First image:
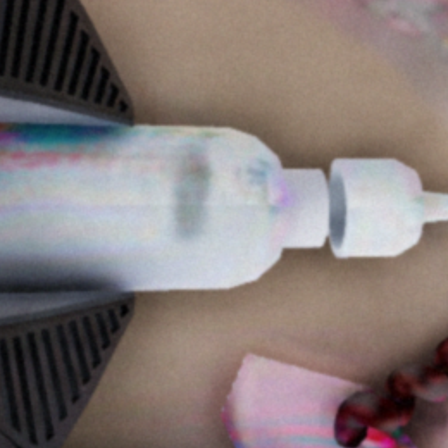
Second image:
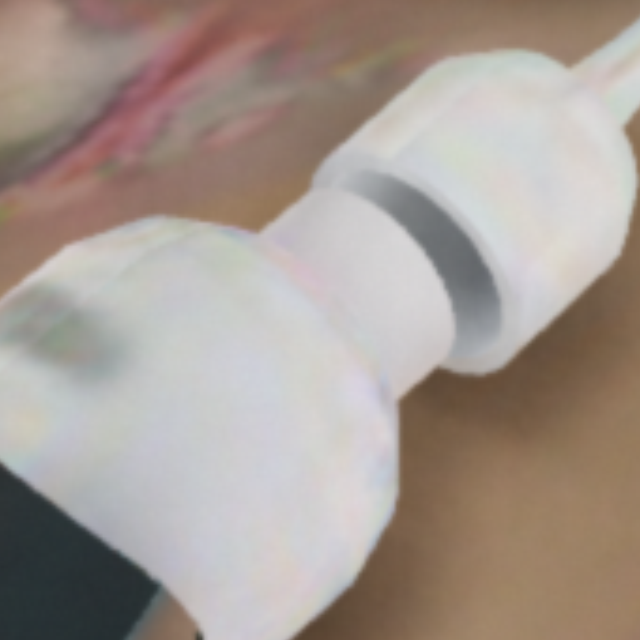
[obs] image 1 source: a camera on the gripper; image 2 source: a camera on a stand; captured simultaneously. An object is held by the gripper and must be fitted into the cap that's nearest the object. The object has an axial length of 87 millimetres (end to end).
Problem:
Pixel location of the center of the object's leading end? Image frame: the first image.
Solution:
(319, 208)
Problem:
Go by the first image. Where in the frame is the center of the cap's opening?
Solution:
(336, 208)
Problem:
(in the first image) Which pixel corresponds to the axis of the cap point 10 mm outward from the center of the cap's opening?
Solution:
(287, 208)
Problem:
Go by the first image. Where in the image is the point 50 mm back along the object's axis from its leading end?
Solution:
(51, 208)
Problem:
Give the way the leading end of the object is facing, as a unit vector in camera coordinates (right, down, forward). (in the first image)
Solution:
[0.93, -0.02, 0.37]
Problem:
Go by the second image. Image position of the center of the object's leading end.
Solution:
(372, 279)
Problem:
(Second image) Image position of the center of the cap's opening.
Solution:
(412, 265)
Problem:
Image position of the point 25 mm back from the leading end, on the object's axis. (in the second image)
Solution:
(129, 482)
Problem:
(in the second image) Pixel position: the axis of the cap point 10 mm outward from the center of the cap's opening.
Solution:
(320, 348)
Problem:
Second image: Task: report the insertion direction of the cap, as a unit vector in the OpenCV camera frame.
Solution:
[0.70, -0.64, 0.31]
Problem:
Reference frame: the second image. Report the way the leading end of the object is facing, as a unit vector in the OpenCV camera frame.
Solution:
[0.72, -0.61, 0.33]
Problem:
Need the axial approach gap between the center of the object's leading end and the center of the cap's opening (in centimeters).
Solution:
0.4 cm
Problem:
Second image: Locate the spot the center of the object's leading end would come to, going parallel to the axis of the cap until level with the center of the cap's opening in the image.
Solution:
(407, 247)
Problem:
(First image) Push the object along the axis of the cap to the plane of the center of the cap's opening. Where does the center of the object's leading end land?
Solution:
(338, 207)
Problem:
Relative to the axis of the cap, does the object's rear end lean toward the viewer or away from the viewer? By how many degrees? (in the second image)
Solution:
toward, 1.1 degrees
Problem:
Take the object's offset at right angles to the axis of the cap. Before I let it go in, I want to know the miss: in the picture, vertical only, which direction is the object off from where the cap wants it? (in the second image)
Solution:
Up
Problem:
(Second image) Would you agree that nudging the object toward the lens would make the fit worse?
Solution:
Yes
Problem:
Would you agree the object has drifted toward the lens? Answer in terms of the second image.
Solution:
Yes
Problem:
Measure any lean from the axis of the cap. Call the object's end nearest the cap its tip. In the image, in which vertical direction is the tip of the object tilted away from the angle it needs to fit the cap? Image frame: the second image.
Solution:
Down
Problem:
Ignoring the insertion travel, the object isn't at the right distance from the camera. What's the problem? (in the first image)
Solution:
It's too close to the camera.
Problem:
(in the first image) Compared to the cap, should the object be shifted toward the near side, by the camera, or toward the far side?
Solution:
Toward the far side, 2 mm.
